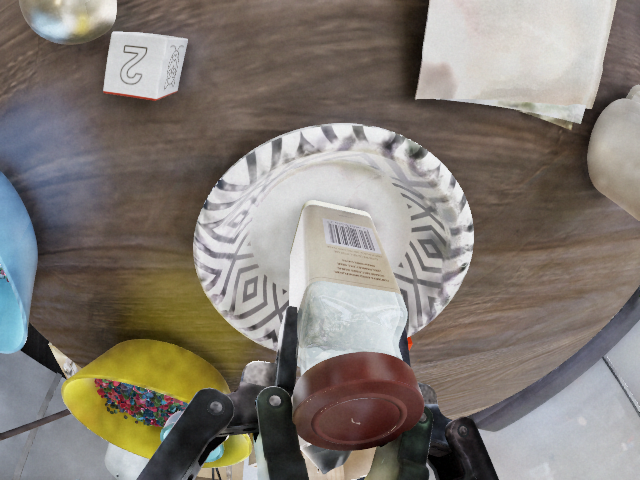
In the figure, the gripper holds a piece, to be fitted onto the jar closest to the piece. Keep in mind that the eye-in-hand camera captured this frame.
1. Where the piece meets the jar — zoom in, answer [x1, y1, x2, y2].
[230, 240, 450, 460]
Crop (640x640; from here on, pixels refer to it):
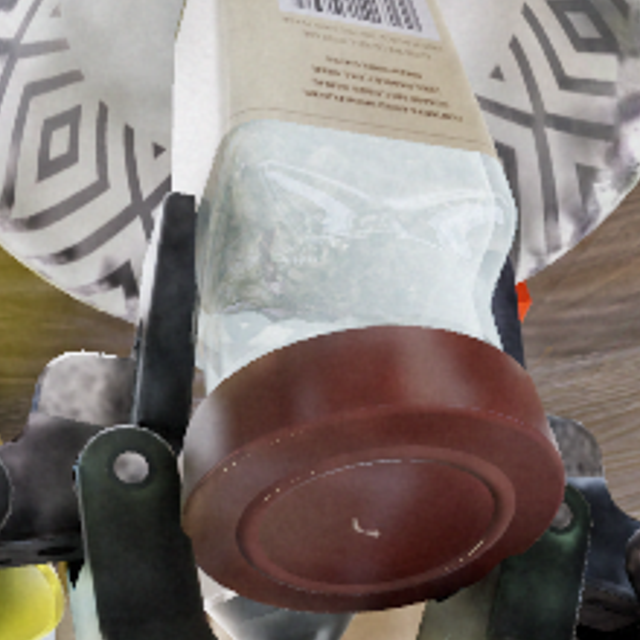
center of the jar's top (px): (359,407)
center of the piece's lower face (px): (364,447)
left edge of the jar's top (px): (207,428)
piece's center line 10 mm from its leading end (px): (374,513)
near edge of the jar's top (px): (345,316)
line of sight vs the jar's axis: 58 degrees
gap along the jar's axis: 6.1 mm
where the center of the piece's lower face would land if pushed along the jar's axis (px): (358,407)
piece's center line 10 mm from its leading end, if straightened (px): (375,518)
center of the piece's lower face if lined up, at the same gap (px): (365,447)
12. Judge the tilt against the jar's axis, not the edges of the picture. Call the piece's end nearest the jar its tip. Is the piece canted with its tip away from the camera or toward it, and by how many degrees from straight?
Tip away from the camera, 7°
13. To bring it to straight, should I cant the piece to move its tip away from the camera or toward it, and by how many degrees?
Tip toward the camera, 7°
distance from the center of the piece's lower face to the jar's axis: 0.1 mm
